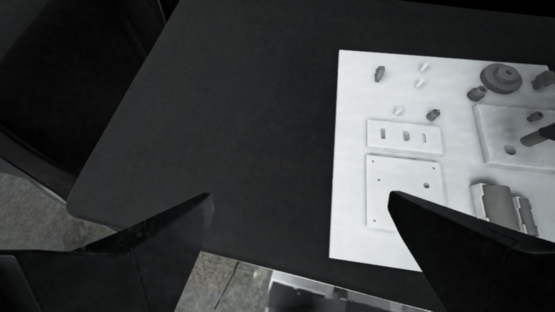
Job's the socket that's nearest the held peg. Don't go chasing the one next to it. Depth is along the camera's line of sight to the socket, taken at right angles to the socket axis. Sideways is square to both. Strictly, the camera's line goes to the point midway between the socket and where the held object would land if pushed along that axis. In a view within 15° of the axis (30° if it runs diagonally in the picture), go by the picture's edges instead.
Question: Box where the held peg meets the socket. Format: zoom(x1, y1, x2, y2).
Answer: zoom(455, 80, 555, 180)
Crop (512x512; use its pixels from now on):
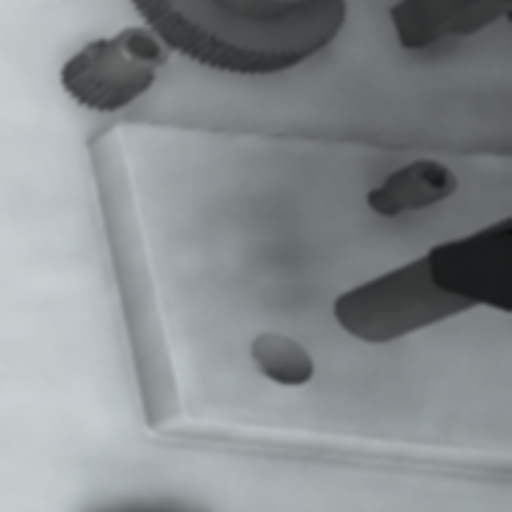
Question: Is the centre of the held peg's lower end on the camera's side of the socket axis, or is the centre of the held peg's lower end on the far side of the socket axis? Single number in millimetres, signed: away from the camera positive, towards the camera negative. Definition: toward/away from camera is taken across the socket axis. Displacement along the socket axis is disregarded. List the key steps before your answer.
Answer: Leading end at (364, 317), socket at (282, 358)
Gap along the axis ≈ 23.9 mm
Pushed straight in, it lands at (282, 351)
Its miss has a component of 4.8 px away from the camera
Scale that way ≈ 2.97 px/mm
Offset = 4.8 / 2.97 = 1.6 mm
Final answer: 1.6
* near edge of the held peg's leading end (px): (341, 327)
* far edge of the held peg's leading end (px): (386, 308)
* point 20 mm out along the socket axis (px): (349, 330)
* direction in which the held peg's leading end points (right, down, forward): [0.02, 0.39, 0.92]
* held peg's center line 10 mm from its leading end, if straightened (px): (401, 302)
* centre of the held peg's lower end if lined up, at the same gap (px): (363, 324)
